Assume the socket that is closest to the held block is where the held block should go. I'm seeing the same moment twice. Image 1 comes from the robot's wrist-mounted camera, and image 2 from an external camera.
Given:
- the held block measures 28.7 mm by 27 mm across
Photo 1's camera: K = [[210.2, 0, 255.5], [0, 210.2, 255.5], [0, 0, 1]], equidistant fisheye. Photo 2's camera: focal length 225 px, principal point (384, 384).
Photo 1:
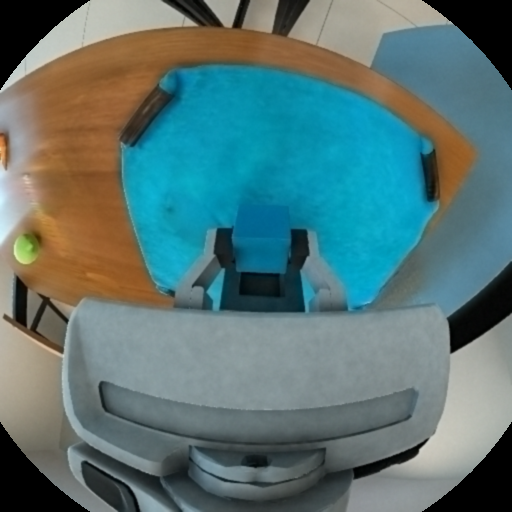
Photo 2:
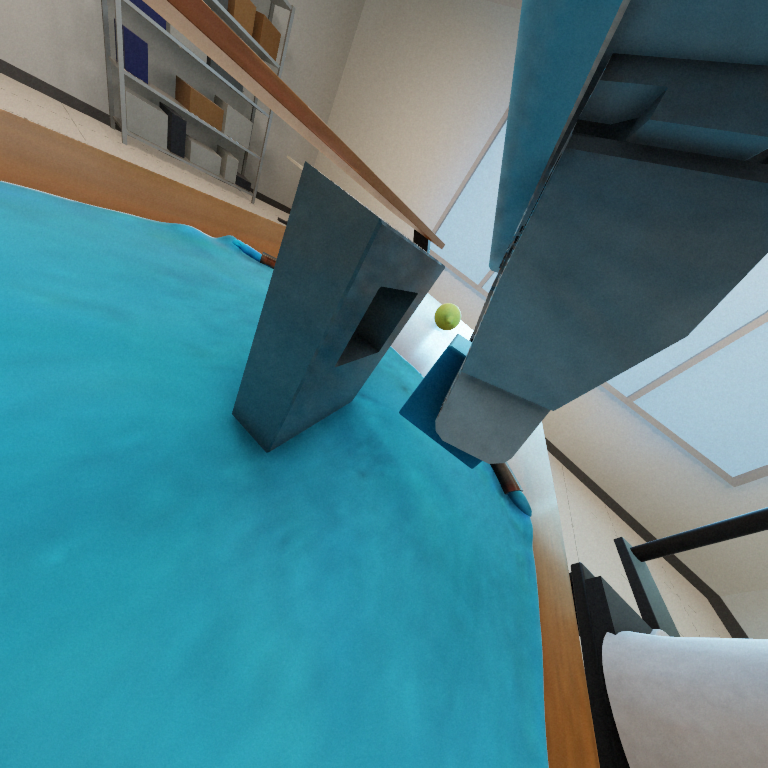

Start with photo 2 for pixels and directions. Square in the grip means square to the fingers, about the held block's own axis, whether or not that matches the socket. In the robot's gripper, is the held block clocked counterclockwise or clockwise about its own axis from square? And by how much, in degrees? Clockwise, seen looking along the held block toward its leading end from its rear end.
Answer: clockwise, 1.9°
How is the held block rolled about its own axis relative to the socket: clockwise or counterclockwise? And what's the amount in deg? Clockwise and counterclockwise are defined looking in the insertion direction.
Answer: clockwise, 1.9°
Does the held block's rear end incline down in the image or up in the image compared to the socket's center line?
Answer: up
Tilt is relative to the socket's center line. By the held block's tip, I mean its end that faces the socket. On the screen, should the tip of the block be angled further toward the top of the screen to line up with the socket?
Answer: Yes
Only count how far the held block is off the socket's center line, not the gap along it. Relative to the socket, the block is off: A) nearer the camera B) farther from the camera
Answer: B
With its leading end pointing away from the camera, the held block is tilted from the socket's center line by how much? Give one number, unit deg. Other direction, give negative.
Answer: -3.2
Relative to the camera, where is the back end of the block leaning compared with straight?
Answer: Away from the camera
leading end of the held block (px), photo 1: (261, 255)
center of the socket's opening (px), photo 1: (262, 278)
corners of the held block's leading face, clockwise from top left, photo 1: (241, 238), (284, 240), (285, 274), (236, 272)
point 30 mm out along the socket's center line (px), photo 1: (267, 248)
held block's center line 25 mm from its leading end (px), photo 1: (262, 225)
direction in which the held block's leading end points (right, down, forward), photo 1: [0.01, 0.63, 0.78]
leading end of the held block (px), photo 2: (430, 369)
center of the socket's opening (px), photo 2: (379, 327)
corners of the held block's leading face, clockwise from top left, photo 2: (457, 332), (449, 344), (397, 413), (418, 385)
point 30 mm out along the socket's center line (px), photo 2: (443, 384)
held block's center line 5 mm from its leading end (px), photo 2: (441, 378)
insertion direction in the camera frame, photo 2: [-0.72, -0.67, 0.16]
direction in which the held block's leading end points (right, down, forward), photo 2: [-0.79, -0.60, 0.12]
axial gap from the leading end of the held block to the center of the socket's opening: 23.3 mm
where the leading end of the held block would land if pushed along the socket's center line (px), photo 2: (381, 327)
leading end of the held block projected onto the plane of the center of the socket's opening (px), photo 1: (258, 277)
